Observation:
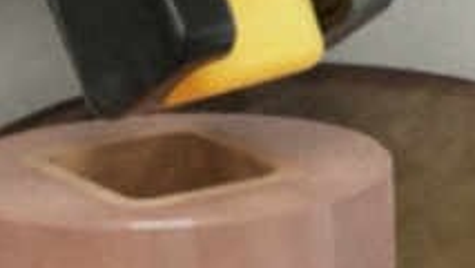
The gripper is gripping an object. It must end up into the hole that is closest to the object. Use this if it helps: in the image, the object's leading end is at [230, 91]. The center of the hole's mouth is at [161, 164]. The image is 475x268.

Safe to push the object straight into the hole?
No. Tilt the object's tail end 13 degrees right and 11 degrees toward the camera, pivoting on its leading end. Shift the object 7.4 mm left and 2.8 mm away from the camera. Then guide it straight in.
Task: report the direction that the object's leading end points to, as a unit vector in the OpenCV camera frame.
[0.26, 0.96, 0.07]
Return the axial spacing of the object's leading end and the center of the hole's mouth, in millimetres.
8.0
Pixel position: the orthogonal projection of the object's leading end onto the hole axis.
[158, 88]
